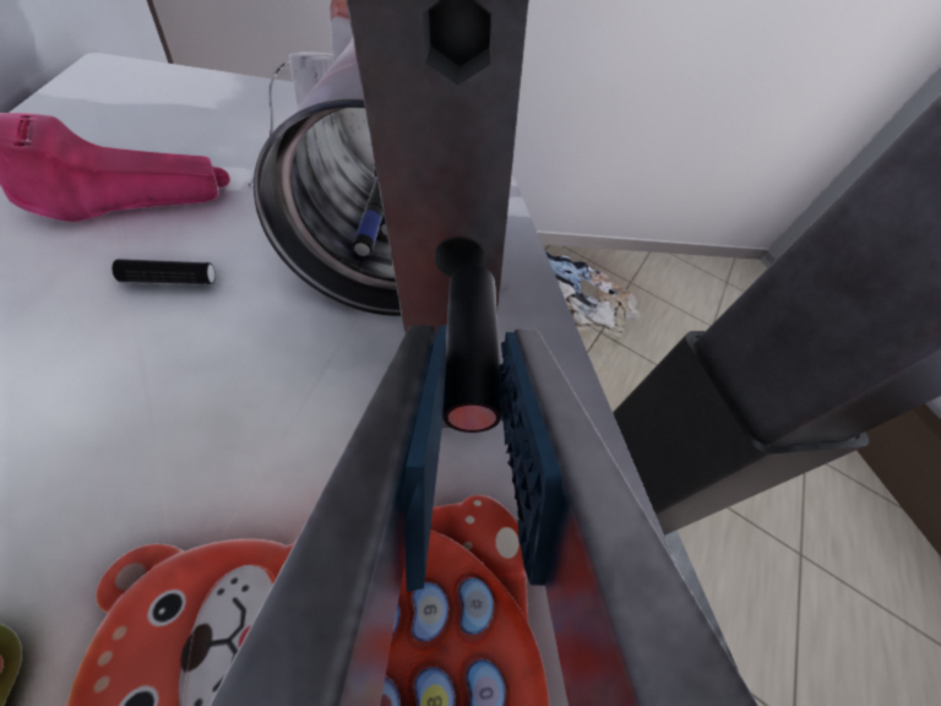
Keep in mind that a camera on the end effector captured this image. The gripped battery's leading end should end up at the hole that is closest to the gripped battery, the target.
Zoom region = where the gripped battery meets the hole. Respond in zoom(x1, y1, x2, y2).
zoom(310, 190, 590, 470)
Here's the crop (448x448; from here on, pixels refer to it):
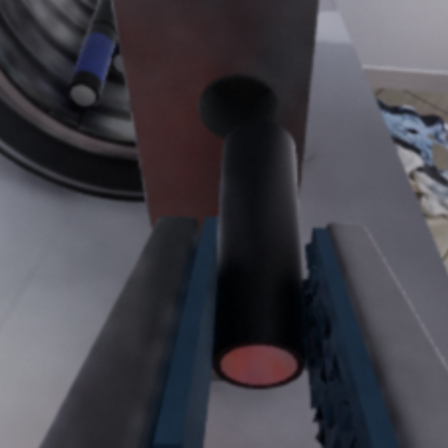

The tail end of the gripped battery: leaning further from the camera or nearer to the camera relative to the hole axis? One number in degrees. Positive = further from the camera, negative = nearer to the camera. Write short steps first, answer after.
Leading end at (259, 143)
50 mm back along its center line: (258, 363)
If it were straight, that would be at (253, 368)
The difference has a component of 4.7 px nearer to the camera
At about 3.41 px/mm, that's 4.7 / 3.41 = 1.4 mm
Its tail end leans asin(1.4 / 50) = 2° that way, so its leading end points further from the camera
Final answer: -2

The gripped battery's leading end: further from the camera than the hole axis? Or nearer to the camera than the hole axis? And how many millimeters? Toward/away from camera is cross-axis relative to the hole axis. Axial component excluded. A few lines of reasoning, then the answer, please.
Leading end at (259, 143), hole at (238, 109)
Gap along the axis ≈ 7.4 mm
Pushed straight in, it lands at (259, 119)
Its miss has a component of 9.0 px further from the camera
Scale that way ≈ 3.99 px/mm
Offset = 9.0 / 3.99 = 2.3 mm
Final answer: further, 2.3 mm

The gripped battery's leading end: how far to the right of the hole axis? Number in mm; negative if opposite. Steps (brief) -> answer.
Leading end at (259, 143), hole at (238, 109)
Gap along the axis ≈ 7.4 mm
Pushed straight in, it lands at (259, 119)
Its miss has a component of 21.4 px to the right
Scale that way ≈ 4.91 px/mm
Offset = 21.4 / 4.91 = 4.4 mm
Final answer: +4.4

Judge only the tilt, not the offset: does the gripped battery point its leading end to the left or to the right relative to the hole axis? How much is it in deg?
left, 1 deg
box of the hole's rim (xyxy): [198, 74, 279, 141]
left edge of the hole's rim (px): (197, 107)
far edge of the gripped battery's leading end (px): (257, 169)
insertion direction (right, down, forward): [0.02, -0.78, 0.63]
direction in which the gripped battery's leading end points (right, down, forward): [0.00, -0.76, 0.65]
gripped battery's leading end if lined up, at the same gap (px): (237, 133)
